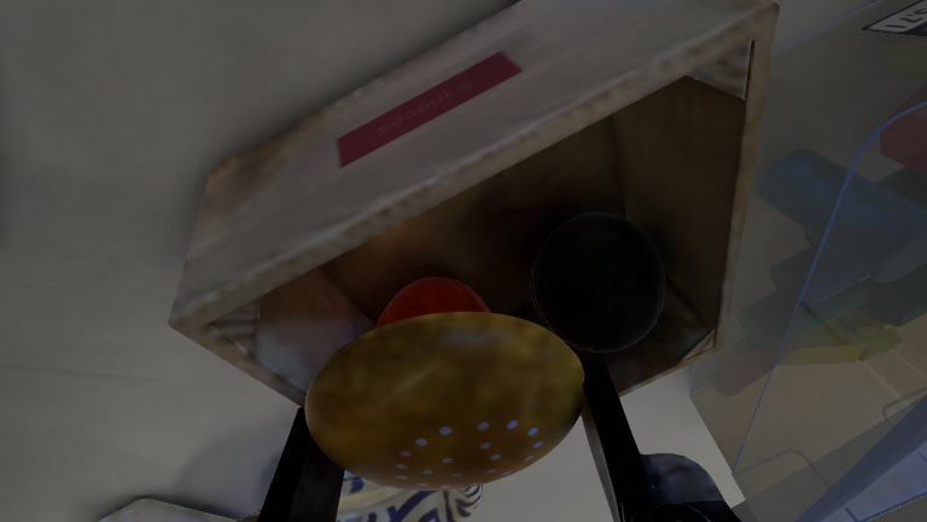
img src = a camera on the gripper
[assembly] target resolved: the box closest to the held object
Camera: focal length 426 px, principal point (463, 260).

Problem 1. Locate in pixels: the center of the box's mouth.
(538, 338)

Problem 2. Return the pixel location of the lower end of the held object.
(448, 392)

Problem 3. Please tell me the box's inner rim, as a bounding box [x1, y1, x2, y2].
[199, 37, 751, 479]

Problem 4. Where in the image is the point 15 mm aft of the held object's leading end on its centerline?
(453, 448)

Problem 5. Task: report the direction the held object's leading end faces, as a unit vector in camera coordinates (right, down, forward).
[-0.11, -0.68, 0.72]

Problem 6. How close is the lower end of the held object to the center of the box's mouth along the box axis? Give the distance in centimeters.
0.90 cm

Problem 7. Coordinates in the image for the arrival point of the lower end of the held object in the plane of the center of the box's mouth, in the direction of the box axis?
(440, 365)

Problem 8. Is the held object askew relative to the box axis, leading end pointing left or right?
right

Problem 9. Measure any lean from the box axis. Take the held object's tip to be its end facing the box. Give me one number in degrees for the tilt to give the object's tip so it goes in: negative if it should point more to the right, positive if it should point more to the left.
+10°
